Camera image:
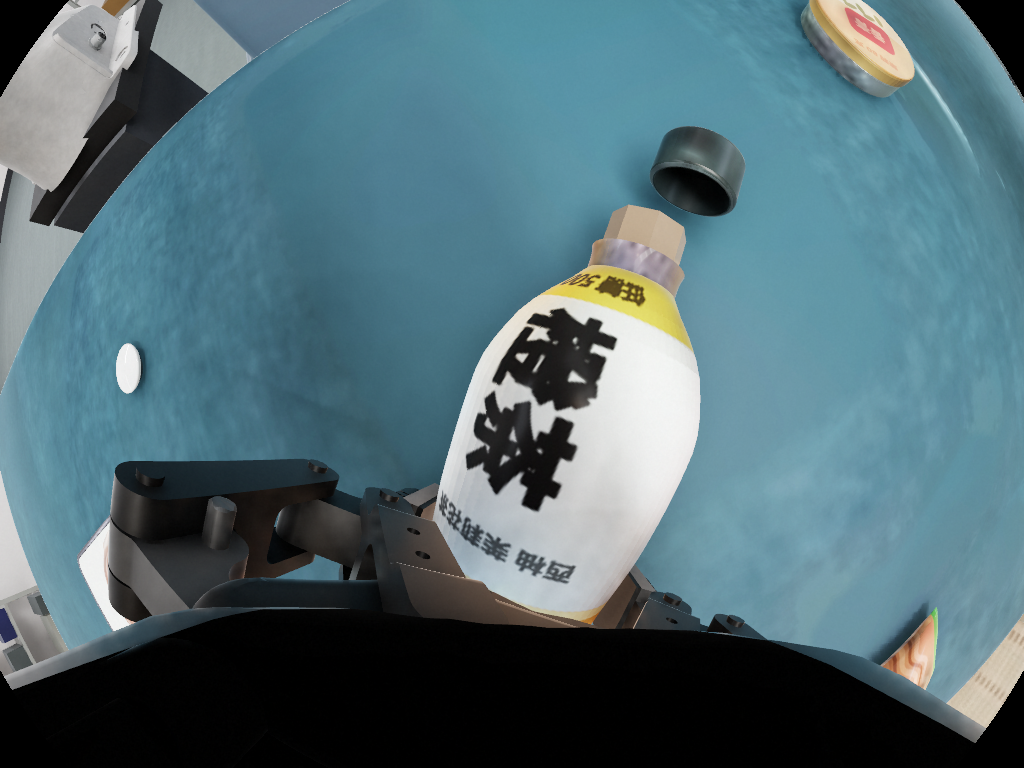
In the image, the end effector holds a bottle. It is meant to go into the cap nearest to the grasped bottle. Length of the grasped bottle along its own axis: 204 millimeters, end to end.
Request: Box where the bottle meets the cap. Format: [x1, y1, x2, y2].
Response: [420, 80, 840, 500]
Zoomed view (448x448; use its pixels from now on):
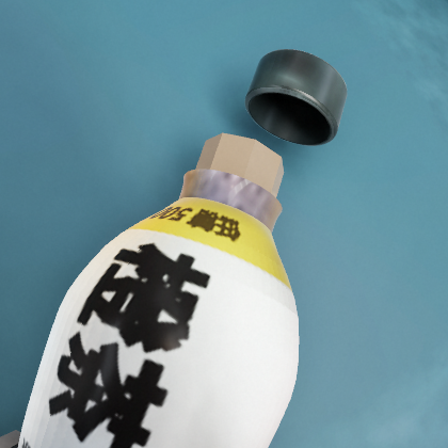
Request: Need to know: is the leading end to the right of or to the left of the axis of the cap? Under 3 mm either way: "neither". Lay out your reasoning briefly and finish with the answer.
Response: Leading end at [245, 156], cap at [289, 120]
Gap along the axis ≈ 17.4 mm
Pushed straight in, it lands at [262, 109]
Its miss has a component of 28.8 px to the left
Scale that way ≈ 3.32 px/mm
Offset = 28.8 / 3.32 = 8.7 mm
Answer: left
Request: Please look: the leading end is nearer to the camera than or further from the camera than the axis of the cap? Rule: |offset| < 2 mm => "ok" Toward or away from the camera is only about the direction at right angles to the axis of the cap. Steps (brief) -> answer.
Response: Leading end at [245, 156], cap at [289, 120]
Gap along the axis ≈ 17.4 mm
Pushed straight in, it lands at [262, 109]
Its miss has a component of 0.3 px further from the camera
Scale that way ≈ 1.64 px/mm
Offset = 0.3 / 1.64 = 0.2 mm
Answer: ok
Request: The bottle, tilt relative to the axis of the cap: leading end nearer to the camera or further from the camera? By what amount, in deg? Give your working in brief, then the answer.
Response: If it were straight, the bottle would be seen about 65° from end-on
It's seen about 65° from end-on
Its tail end leans 65 - 65 = 0°
Answer: 0°
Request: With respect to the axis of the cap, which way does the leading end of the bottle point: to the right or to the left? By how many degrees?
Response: left, 3°
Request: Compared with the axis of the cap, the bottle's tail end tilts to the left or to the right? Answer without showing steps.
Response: right
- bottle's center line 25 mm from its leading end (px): [219, 233]
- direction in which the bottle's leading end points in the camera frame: [0.36, -0.93, -0.05]
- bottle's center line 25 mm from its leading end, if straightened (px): [215, 231]
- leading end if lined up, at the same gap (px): [273, 167]
